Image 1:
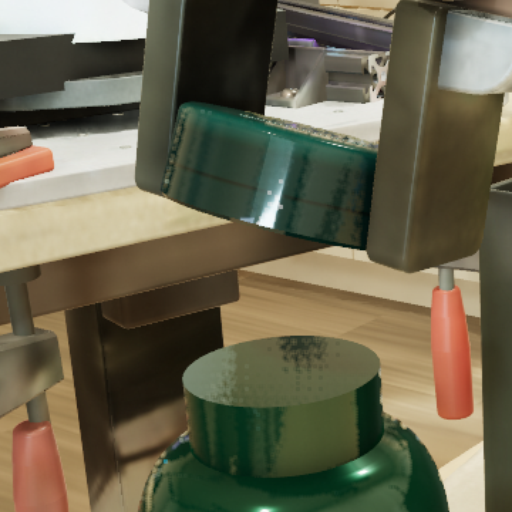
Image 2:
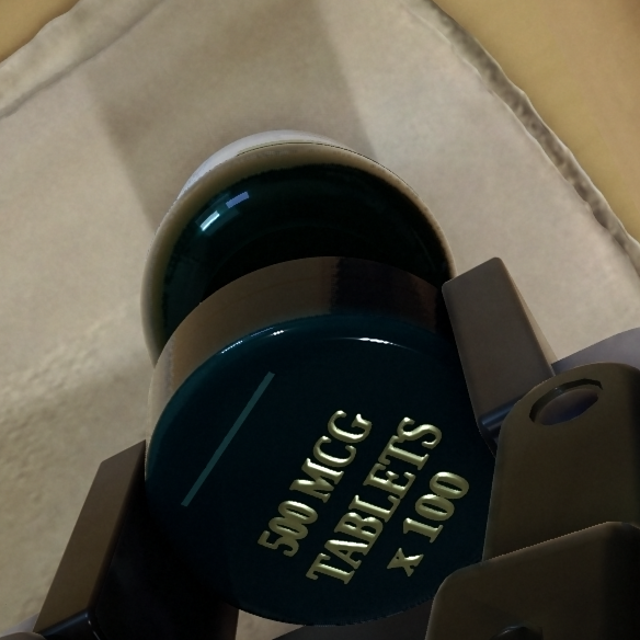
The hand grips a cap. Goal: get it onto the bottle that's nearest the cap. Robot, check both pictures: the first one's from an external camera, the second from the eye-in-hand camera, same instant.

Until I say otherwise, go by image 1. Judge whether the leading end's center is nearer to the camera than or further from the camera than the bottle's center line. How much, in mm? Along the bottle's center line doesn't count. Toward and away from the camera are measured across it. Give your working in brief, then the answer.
Leading end at (292, 222), bottle at (282, 368)
Gap along the axis ≈ 23.0 mm
Pushed straight on, it lands at (302, 363)
Its miss has a component of 3.7 px further from the camera
Scale that way ≈ 2.28 px/mm
Offset = 3.7 / 2.28 = 1.6 mm
Answer: further, 1.6 mm

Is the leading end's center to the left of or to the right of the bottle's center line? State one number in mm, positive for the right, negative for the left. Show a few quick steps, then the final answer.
Leading end at (292, 222), bottle at (282, 368)
Gap along the axis ≈ 23.0 mm
Pushed straight on, it lands at (302, 363)
Its miss has a component of 20.6 px to the right
Scale that way ≈ 6.48 px/mm
Offset = 20.6 / 6.48 = 3.2 mm
Answer: 3.2

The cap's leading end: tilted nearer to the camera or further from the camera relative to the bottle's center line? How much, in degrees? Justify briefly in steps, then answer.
If it were straight, the cap would be seen about 75° from end-on
It's seen about 84° from end-on
Its tail end leans 84 - 75 = 9° further from the camera, so its leading end points nearer to the camera
Answer: nearer, 9°
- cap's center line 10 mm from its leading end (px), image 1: (306, 158)
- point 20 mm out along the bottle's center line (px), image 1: (272, 245)
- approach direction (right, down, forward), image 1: [0.01, 0.94, 0.33]
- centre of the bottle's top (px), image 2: (308, 339)
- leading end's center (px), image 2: (321, 410)
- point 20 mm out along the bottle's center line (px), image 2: (316, 373)
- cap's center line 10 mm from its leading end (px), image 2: (331, 463)
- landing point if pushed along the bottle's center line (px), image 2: (311, 365)
